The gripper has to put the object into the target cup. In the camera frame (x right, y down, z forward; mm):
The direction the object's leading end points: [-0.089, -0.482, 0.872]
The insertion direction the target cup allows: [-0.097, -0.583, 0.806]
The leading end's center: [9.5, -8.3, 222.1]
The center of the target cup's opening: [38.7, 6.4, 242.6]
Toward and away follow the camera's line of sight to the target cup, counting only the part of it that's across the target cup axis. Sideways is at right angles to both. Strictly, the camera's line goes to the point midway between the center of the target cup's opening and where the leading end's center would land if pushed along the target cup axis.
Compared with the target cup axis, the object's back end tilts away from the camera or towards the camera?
towards
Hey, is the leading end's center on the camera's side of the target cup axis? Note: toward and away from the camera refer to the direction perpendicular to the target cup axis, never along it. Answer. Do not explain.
yes
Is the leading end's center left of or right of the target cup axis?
left
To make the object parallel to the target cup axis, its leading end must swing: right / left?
right
